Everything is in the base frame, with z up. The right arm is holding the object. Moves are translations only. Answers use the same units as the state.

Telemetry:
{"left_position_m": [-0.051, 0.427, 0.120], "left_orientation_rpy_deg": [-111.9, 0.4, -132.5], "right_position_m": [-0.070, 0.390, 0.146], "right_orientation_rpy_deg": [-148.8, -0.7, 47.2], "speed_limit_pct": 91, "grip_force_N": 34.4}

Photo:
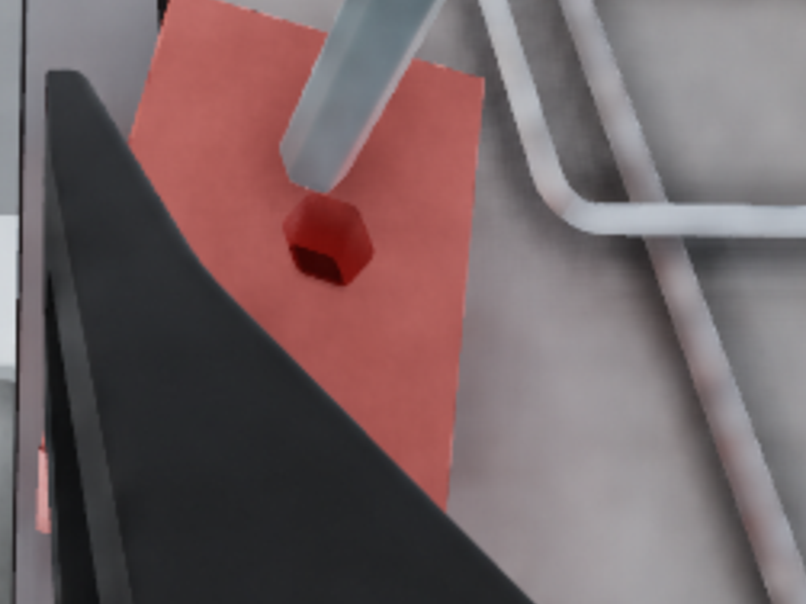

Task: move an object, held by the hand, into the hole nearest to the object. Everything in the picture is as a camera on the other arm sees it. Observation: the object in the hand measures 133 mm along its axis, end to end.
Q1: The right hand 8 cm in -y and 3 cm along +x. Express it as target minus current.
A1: [0.030, -0.080, 0.000]
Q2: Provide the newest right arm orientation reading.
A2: [-148.8, -0.7, 47.2]
